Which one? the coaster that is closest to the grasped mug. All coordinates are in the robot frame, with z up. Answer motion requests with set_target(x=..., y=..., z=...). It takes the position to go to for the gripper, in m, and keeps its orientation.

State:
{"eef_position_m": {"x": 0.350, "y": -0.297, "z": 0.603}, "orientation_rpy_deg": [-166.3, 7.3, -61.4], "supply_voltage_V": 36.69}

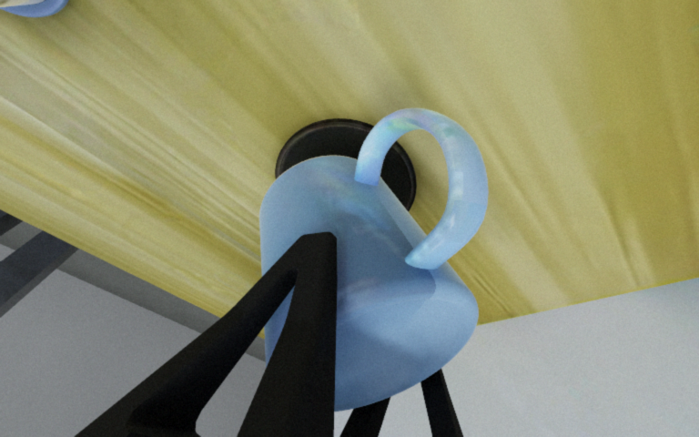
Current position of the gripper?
{"x": 0.350, "y": -0.297, "z": 0.603}
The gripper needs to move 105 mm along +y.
set_target(x=0.350, y=-0.192, z=0.603)
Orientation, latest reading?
[-166.3, 7.3, -61.4]
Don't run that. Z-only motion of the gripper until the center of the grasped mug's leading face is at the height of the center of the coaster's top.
set_target(x=0.350, y=-0.297, z=0.557)
